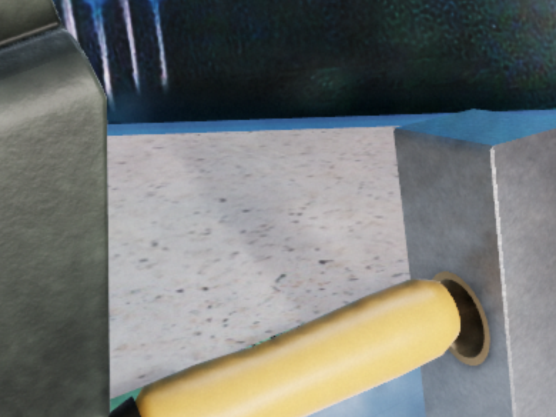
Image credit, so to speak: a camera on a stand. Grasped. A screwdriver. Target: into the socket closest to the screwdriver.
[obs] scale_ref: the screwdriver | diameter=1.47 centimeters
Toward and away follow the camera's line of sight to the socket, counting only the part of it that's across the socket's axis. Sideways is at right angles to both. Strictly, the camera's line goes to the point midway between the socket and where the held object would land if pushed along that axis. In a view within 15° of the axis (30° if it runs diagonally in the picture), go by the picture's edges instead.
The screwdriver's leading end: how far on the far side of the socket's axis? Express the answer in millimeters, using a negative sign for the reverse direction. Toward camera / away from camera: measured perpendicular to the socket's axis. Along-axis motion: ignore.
-6.2
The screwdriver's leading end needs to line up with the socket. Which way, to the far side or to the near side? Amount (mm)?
Far side, 6.2 mm
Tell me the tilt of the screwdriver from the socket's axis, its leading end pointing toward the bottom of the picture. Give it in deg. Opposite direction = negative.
-1
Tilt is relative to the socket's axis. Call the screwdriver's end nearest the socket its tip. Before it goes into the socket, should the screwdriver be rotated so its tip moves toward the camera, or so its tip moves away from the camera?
It should be rotated so its tip moves away from the camera.
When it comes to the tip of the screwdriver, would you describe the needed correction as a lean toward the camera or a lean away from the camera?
Away
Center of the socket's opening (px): x=457, y=318
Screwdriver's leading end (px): x=445, y=307
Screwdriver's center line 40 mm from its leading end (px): x=240, y=397
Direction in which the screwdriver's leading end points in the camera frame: [0.85, -0.24, 0.47]
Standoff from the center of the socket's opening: 5.3 mm
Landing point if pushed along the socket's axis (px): x=468, y=298
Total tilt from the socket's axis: 3°
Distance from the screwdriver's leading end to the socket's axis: 6.8 mm
